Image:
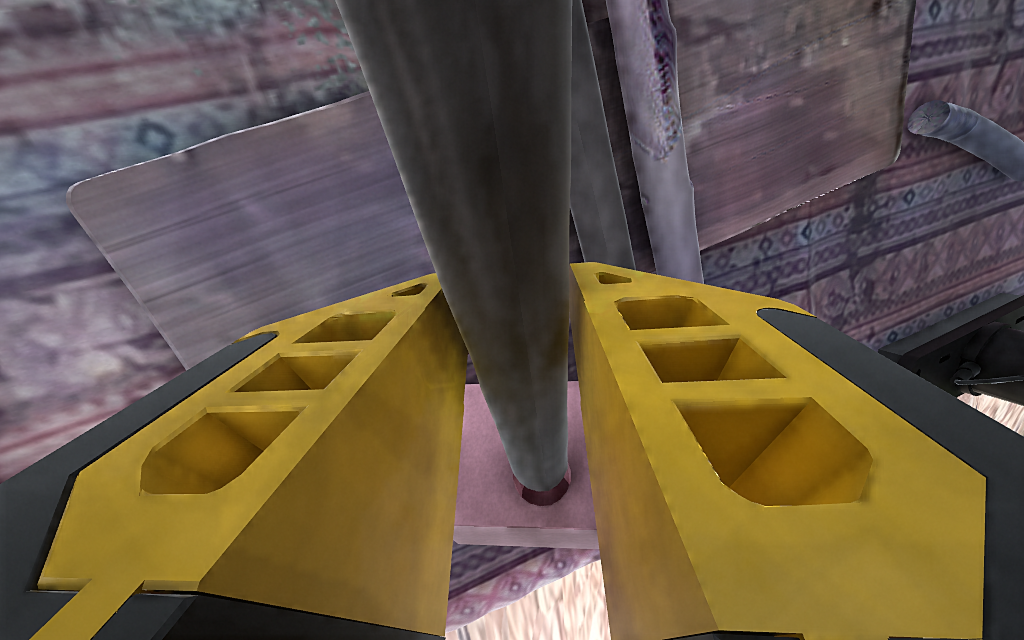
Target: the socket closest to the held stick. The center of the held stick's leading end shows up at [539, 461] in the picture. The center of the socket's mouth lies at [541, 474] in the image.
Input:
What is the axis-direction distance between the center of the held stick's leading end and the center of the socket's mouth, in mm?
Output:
9.3 mm
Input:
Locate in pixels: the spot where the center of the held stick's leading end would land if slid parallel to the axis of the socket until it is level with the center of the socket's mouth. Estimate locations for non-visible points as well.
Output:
[541, 469]
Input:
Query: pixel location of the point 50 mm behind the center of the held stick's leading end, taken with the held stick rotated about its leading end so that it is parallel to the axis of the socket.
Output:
[523, 395]
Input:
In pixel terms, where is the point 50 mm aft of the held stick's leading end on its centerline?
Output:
[529, 404]
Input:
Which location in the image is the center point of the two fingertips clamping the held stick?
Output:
[513, 287]
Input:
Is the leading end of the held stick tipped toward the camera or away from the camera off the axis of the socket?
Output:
away
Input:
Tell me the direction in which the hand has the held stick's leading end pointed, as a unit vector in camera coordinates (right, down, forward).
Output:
[0.12, 0.63, 0.77]
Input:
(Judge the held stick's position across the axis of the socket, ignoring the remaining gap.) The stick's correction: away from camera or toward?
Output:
Toward the camera.
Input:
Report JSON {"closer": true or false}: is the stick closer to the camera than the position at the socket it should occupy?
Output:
{"closer": false}
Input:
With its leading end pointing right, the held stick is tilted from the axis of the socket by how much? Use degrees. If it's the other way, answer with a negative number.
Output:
-1.1
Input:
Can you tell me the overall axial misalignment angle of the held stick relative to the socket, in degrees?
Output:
3.6°
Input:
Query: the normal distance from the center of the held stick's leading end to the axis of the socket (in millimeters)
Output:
1.8 mm
